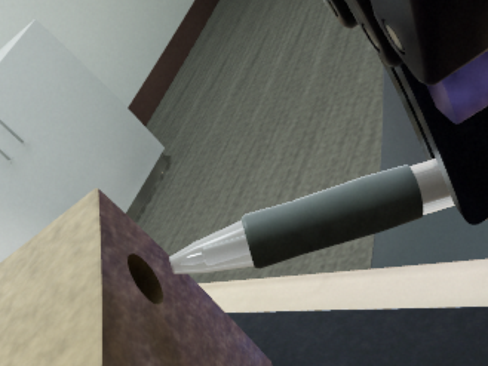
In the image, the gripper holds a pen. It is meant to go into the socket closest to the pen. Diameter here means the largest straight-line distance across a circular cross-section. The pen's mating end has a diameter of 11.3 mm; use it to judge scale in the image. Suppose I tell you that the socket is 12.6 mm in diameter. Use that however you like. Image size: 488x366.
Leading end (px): [172, 265]
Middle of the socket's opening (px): [145, 278]
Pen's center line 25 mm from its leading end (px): [283, 232]
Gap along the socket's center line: 7 mm
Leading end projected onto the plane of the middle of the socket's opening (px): [145, 283]
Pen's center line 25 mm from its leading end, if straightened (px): [267, 199]
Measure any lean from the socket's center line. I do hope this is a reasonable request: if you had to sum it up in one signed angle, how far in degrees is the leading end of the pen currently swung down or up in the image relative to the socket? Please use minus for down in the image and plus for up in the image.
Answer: +16.9°
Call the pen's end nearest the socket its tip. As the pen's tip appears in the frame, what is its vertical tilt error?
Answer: Tip tilted up
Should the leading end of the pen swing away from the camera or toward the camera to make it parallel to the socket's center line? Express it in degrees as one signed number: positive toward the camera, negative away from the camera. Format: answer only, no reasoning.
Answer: -11.1
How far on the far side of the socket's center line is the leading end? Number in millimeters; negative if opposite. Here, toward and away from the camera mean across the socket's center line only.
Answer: -1
